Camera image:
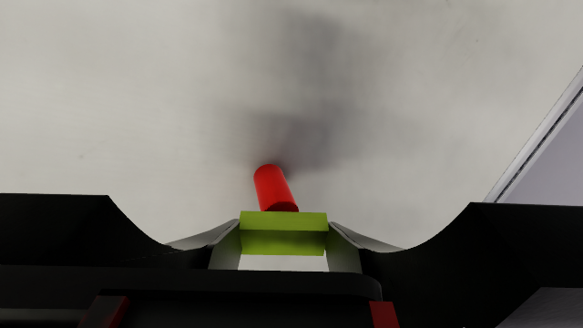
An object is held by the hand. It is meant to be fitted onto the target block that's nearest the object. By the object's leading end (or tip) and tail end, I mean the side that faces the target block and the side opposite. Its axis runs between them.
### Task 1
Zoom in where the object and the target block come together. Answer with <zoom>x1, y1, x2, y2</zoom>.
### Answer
<zoom>230, 170, 370, 310</zoom>
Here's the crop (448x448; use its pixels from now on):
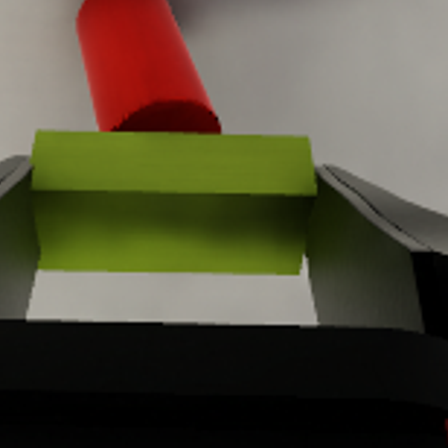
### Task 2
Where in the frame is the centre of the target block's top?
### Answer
(164, 148)
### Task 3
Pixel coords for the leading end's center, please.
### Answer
(171, 175)
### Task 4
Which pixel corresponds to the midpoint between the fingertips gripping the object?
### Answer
(172, 159)
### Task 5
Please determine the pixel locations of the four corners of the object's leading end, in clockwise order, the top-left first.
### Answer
(35, 128), (309, 135), (293, 217), (46, 212)
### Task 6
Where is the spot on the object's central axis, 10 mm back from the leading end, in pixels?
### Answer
(170, 220)
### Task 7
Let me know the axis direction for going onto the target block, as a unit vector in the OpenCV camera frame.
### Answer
[-0.25, -0.46, 0.85]
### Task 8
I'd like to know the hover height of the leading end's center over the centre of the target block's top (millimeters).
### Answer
8.2
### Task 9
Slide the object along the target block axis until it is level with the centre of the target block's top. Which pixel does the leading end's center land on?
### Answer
(163, 148)
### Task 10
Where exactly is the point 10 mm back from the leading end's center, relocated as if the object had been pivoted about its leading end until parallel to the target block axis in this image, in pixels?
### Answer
(183, 212)
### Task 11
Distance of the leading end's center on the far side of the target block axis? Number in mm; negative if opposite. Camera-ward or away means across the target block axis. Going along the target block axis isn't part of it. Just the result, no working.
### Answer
-0.2
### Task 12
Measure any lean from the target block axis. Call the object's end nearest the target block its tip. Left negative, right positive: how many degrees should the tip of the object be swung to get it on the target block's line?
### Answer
-16°
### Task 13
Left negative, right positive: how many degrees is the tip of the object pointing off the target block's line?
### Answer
16°
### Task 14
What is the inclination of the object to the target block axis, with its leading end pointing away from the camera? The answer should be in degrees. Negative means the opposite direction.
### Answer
-8
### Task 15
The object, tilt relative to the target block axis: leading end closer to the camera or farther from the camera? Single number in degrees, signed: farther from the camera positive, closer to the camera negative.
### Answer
-8
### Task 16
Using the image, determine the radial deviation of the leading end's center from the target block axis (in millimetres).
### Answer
0.4
